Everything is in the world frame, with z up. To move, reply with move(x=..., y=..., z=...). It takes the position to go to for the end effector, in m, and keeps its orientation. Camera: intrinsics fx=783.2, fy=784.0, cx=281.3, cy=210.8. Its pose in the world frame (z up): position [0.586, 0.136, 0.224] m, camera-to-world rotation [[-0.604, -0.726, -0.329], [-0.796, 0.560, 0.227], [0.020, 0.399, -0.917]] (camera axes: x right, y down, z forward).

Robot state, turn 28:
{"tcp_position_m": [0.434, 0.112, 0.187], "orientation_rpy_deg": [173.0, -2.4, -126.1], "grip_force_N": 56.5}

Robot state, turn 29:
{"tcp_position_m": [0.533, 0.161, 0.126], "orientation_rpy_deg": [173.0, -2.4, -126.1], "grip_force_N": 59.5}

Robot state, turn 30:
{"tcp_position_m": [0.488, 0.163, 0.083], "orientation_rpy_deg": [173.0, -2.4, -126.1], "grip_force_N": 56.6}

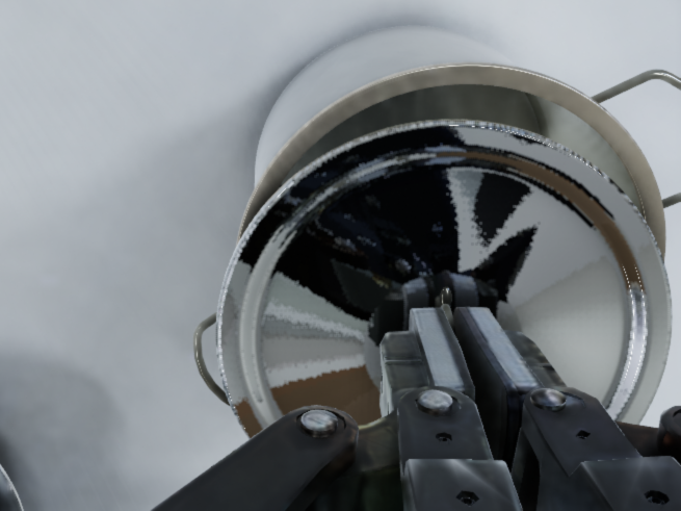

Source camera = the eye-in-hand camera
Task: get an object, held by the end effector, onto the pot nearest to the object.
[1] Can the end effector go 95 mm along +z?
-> move(x=0.488, y=0.163, z=0.178)
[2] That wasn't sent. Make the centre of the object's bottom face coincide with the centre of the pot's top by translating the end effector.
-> move(x=0.496, y=0.154, z=0.076)
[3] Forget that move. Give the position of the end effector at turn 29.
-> [0.533, 0.161, 0.126]
